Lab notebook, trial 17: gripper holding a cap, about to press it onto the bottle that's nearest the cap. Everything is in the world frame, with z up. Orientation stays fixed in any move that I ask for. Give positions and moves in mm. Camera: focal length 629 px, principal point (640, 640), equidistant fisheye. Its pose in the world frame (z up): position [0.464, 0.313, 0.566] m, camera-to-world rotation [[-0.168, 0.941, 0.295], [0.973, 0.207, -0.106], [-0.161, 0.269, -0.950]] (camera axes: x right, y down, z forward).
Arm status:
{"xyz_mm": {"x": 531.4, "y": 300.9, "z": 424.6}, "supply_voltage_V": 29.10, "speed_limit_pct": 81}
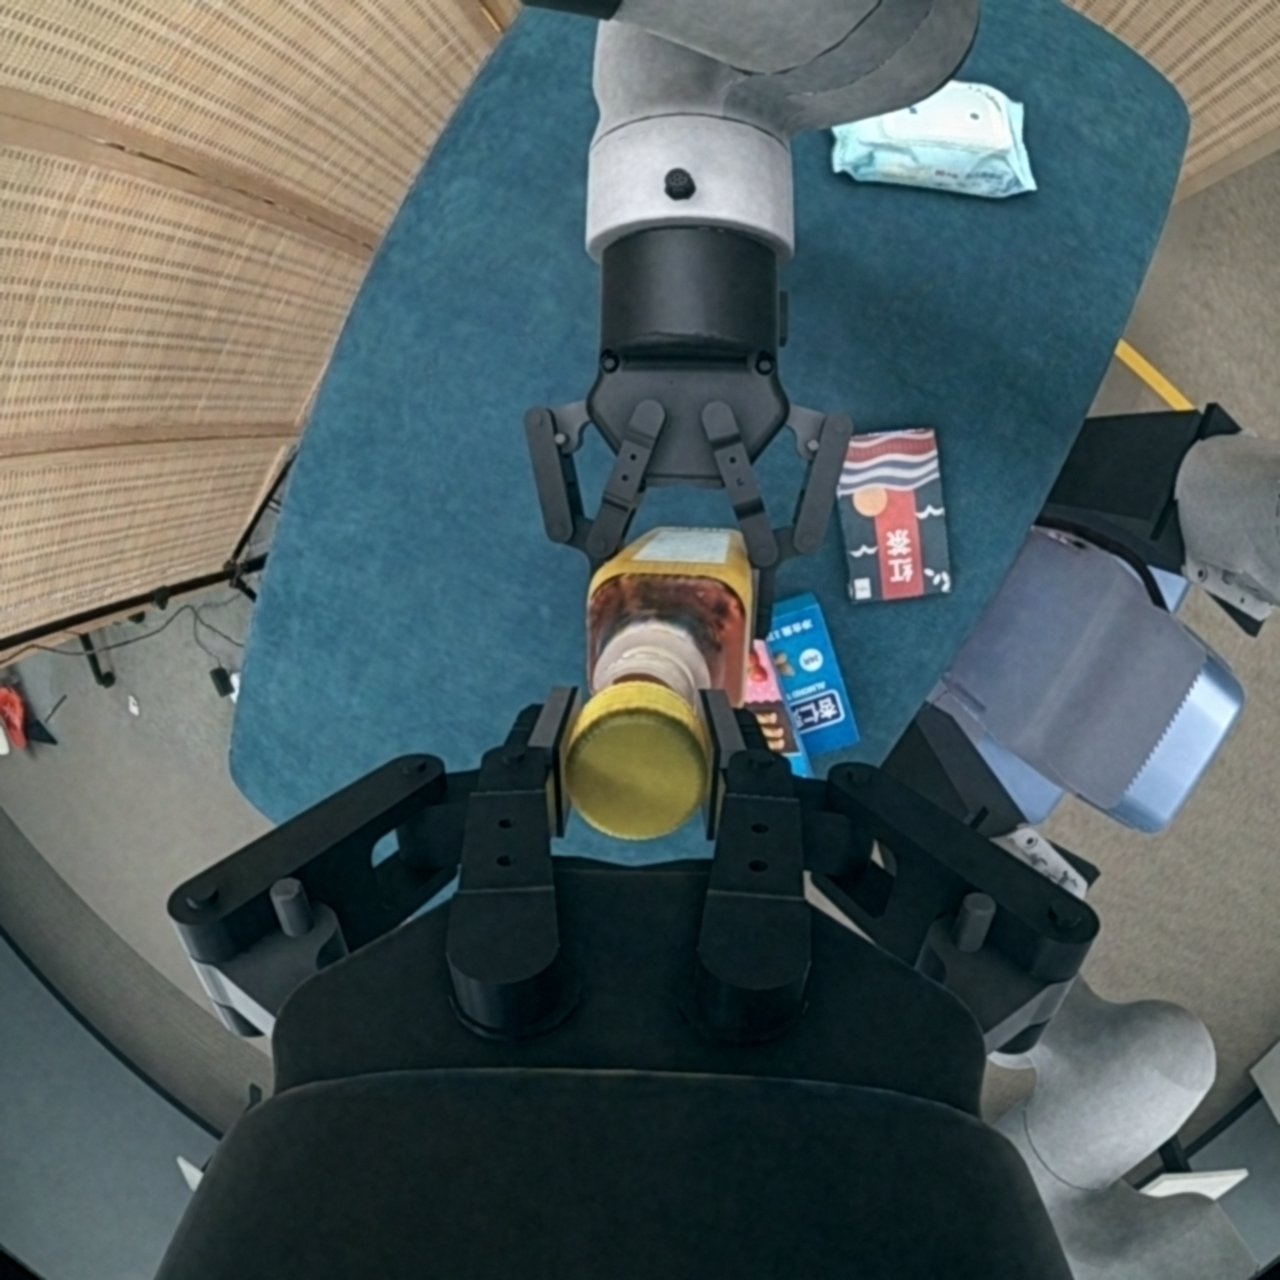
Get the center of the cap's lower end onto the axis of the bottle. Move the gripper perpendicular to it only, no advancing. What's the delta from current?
{"x": -2.0, "y": -1.9, "z": 0.0}
